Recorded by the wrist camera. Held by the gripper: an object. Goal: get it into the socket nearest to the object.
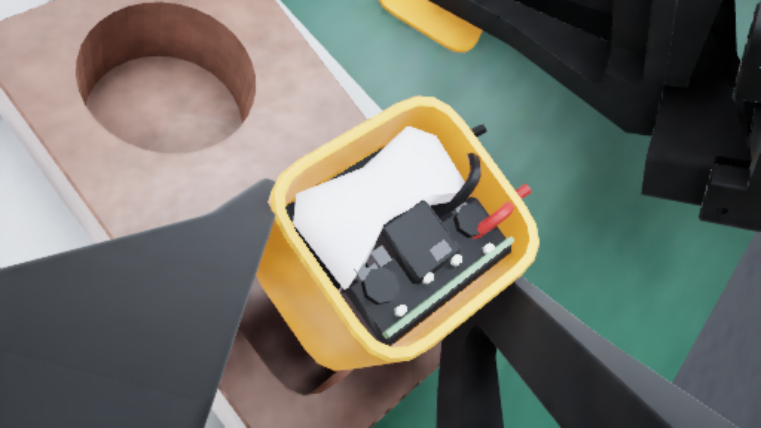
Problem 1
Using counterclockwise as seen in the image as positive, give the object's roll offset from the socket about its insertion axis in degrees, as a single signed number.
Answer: -2
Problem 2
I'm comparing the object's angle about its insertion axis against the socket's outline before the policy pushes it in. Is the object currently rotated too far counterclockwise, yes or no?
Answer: No.
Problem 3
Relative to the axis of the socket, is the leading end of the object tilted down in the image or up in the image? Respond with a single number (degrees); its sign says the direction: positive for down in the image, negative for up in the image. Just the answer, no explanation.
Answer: -2
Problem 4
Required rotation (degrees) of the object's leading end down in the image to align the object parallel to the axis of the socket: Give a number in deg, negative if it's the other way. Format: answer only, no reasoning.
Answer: 2
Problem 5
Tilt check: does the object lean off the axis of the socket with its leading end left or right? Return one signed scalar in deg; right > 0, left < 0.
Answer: 1
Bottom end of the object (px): (350, 270)
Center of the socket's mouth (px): (322, 279)
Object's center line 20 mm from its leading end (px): (383, 243)
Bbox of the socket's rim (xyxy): [209, 178, 425, 395]
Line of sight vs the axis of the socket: 20 degrees
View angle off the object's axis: 20 degrees
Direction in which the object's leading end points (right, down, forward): [-0.31, 0.30, 0.91]
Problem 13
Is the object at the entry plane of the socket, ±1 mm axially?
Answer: No
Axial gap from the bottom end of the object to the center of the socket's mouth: 9.6 mm
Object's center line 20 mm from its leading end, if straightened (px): (386, 239)
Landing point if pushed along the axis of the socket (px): (336, 282)
